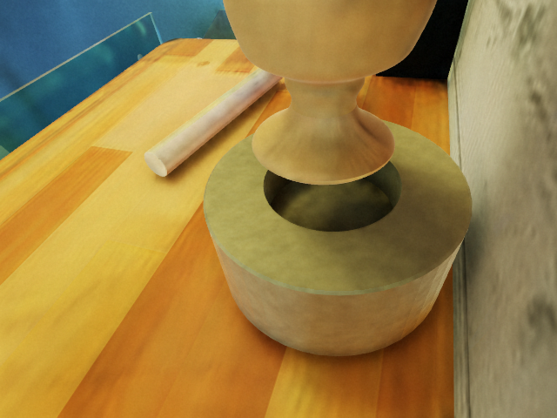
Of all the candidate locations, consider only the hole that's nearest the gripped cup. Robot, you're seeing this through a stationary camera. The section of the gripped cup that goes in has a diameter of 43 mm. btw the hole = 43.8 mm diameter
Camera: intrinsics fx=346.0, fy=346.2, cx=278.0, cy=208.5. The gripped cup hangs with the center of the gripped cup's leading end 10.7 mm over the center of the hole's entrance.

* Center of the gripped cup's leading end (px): (321, 145)
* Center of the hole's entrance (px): (330, 180)
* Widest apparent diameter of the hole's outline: 138 px
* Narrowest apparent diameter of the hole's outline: 90 px
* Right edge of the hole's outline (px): (401, 180)
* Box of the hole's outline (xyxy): [263, 140, 401, 231]
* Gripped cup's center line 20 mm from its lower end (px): (324, 81)
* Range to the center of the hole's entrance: 11.3 cm
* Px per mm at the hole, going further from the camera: 2.0
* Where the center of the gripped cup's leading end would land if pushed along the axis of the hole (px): (321, 172)
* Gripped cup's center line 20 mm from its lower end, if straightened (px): (321, 83)

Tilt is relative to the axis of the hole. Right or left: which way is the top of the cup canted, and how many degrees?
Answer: Right, 1.8 degrees

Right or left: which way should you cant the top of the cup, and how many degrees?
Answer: Left, 1.8 degrees

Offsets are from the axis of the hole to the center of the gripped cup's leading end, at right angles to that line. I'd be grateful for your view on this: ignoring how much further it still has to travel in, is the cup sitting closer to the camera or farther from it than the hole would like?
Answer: farther

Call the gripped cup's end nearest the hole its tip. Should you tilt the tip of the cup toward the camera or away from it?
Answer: away

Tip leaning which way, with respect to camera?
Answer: Toward the camera.
